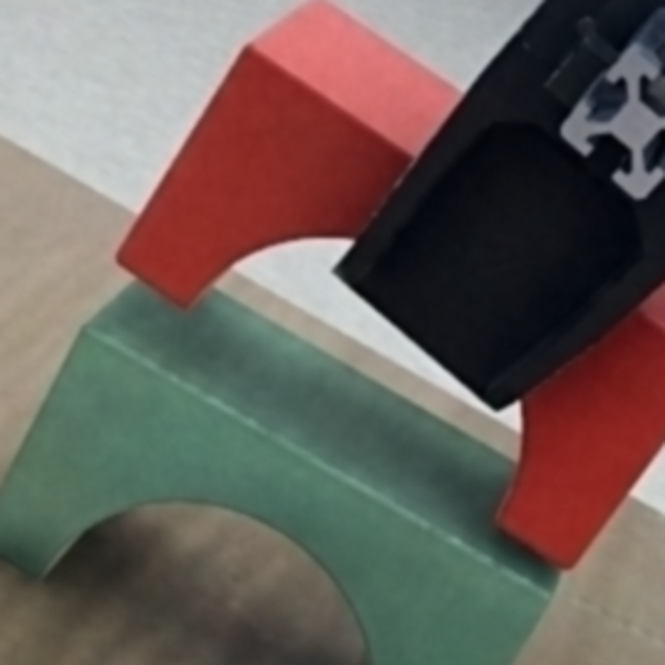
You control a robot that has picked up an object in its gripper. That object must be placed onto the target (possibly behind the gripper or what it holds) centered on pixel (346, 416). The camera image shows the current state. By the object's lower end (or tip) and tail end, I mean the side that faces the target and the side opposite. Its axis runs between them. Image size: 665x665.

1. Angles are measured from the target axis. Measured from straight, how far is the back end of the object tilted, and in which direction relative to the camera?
2°, toward the camera
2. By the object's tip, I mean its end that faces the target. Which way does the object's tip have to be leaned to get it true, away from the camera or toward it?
Toward
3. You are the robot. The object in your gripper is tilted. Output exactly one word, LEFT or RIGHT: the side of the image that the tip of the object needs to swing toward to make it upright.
RIGHT
